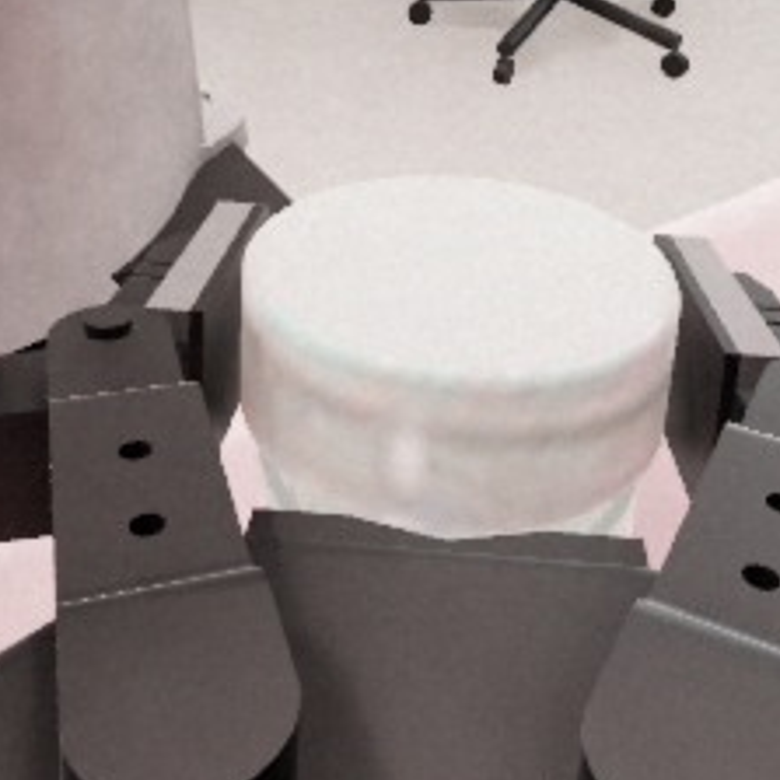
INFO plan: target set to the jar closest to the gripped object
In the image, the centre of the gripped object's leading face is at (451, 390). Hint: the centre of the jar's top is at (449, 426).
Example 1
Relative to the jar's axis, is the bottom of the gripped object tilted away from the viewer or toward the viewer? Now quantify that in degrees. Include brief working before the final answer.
Bottom at (451, 390)
20 mm back along its center line: (461, 253)
If it were straight, that would be at (458, 263)
The difference has a component of 11.0 px away from the viewer
At about 4.39 px/mm, that's 11.0 / 4.39 = 2.5 mm
Its top leans asin(2.5 / 20) = 7° that way, so its bottom points toward the viewer
Answer: 7° toward
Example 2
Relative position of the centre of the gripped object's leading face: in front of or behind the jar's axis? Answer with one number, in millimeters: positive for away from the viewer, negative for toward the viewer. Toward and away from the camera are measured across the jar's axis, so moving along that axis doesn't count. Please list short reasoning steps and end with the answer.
Bottom at (451, 390), jar at (449, 426)
Gap along the axis ≈ 5.5 mm
Pushed straight on, it lands at (449, 422)
Its miss has a component of 4.0 px away from the viewer
Scale that way ≈ 5.19 px/mm
Offset = 4.0 / 5.19 = 0.8 mm
Answer: 0.8
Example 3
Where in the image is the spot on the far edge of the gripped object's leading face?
(456, 291)
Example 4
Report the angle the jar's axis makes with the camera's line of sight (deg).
48
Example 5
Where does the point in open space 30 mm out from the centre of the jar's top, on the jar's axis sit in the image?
(460, 236)
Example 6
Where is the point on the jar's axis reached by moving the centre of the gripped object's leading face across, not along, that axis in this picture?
(451, 394)
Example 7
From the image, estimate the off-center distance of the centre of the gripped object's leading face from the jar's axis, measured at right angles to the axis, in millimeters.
0.8
